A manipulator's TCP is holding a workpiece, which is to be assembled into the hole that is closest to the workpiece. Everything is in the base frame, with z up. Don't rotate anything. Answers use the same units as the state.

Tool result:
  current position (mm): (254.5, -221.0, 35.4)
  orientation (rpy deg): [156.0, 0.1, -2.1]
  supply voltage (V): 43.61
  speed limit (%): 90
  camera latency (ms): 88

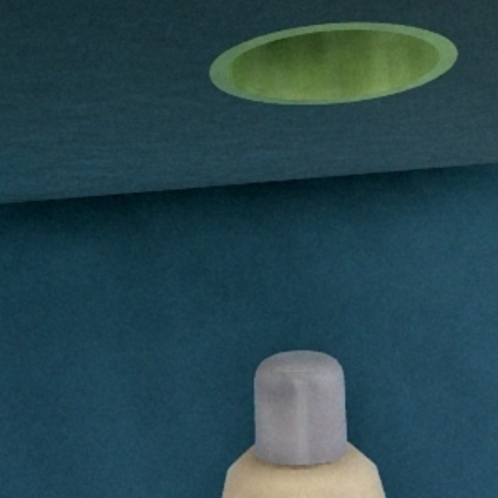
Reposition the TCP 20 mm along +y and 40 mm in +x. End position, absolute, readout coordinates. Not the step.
(294.5, -201.0, 35.4)
